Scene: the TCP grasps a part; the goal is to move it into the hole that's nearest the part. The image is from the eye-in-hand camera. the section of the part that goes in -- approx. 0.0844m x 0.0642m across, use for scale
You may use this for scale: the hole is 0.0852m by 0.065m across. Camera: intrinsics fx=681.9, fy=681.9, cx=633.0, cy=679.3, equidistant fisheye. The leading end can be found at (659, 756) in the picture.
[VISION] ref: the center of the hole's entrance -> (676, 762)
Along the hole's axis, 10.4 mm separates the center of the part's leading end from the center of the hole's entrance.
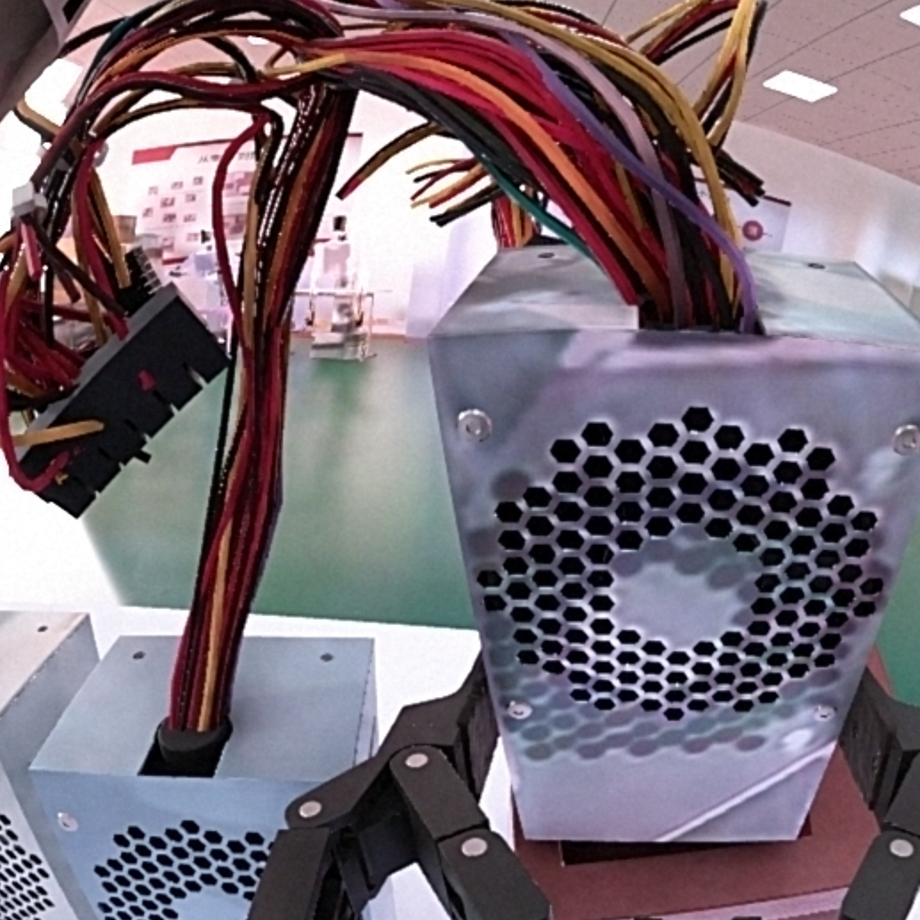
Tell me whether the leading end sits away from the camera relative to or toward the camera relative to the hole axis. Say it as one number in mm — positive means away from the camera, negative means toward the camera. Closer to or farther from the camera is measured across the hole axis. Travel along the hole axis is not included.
-3.5
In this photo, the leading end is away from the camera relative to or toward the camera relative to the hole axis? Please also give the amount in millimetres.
toward, 3.5 mm
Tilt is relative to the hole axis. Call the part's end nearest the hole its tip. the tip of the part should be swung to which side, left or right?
left
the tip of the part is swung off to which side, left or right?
right
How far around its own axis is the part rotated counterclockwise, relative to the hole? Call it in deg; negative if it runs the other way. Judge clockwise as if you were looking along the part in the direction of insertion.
-7
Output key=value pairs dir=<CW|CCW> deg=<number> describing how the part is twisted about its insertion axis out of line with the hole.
dir=CW deg=7
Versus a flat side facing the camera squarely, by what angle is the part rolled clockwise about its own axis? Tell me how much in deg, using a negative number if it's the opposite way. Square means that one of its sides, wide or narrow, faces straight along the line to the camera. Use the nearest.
-4
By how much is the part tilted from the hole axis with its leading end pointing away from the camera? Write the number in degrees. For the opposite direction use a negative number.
-10
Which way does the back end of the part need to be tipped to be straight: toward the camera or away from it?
The back end needs to be tipped toward the camera.
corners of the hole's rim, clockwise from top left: (547, 693), (774, 672), (814, 835), (559, 865)
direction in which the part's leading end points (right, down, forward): [-0.01, 0.67, 0.75]
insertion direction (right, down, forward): [-0.02, 0.52, 0.85]
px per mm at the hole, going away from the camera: 2.6
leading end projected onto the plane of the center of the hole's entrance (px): (658, 769)
